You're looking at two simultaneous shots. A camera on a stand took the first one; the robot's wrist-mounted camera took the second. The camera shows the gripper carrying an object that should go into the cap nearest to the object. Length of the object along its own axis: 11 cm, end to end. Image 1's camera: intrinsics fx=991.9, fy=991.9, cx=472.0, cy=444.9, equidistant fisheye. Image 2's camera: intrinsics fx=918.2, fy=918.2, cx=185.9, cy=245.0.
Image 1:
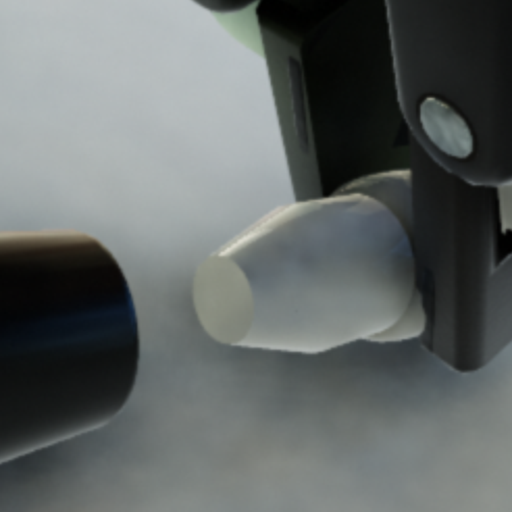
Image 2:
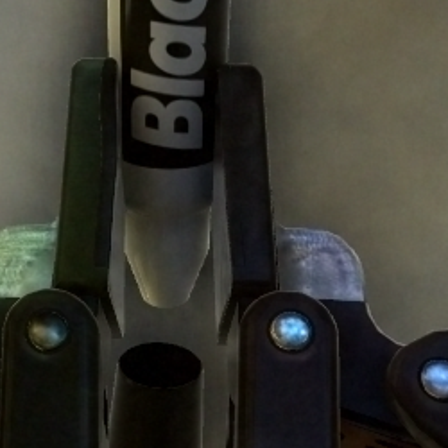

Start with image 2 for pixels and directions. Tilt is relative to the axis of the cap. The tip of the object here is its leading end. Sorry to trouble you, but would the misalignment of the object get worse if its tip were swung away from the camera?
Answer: Yes
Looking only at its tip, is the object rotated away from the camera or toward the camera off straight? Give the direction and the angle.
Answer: Away from the camera, 3°
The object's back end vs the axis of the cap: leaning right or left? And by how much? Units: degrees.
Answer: left, 3°
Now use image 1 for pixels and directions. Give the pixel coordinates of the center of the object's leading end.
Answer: (222, 300)
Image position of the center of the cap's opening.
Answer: (82, 328)
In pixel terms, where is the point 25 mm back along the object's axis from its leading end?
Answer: (396, 254)
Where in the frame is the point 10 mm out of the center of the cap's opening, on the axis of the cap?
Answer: (180, 310)
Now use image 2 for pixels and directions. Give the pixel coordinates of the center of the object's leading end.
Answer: (165, 295)
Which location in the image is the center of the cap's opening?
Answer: (160, 364)
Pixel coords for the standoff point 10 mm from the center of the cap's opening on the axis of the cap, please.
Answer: (163, 316)
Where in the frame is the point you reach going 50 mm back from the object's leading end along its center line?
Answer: (168, 6)
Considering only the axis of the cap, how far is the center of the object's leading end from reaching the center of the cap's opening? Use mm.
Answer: 15 mm
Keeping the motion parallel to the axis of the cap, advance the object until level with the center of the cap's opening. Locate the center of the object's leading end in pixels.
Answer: (160, 365)
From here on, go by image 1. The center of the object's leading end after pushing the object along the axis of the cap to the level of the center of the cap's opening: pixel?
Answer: (84, 324)
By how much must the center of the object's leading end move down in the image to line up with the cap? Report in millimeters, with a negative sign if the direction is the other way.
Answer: 0
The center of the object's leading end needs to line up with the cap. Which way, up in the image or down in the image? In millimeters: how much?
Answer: 0 mm
